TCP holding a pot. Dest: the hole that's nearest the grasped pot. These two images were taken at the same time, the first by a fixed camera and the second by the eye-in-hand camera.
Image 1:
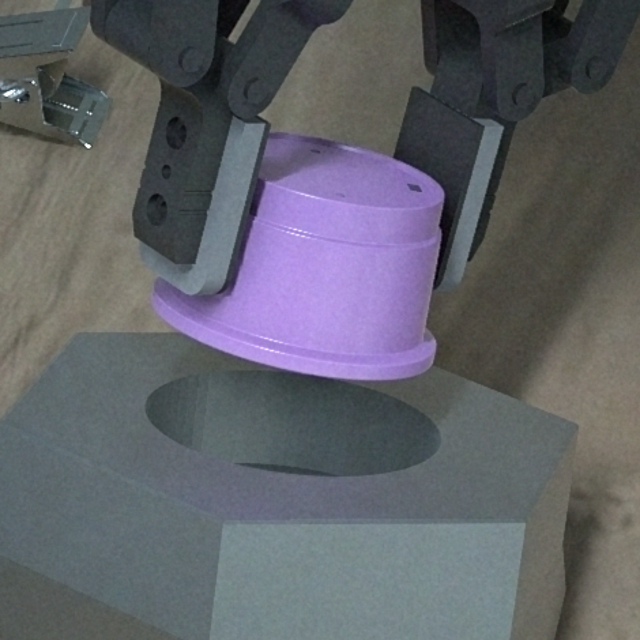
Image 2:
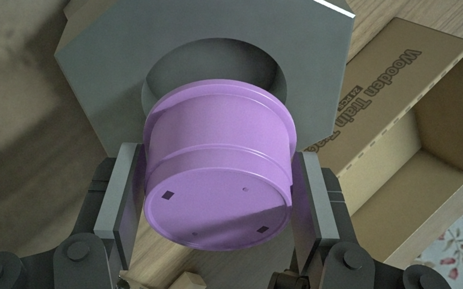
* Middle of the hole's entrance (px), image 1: (293, 422)
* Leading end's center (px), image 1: (291, 329)
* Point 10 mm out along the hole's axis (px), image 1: (299, 375)
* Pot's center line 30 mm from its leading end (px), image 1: (324, 188)
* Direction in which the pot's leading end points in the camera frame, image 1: [-0.22, 0.93, 0.29]
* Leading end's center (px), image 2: (220, 140)
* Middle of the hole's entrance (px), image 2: (215, 102)
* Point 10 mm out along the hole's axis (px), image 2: (217, 118)
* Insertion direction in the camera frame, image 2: [-0.11, -0.74, 0.67]
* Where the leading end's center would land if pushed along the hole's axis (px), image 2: (216, 108)
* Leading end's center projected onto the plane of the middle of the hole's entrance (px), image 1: (281, 416)
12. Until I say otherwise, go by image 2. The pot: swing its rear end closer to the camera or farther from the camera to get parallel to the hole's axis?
Farther
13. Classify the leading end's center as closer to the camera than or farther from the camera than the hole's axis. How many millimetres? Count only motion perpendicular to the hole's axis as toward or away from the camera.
Farther, 3 mm
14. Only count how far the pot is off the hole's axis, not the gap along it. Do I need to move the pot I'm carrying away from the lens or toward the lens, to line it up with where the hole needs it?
I need to move it toward the lens.
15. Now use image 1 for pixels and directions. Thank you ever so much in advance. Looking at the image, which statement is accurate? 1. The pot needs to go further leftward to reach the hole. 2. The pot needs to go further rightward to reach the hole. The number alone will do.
2
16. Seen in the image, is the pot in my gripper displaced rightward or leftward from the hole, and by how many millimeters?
Leftward, 3 mm
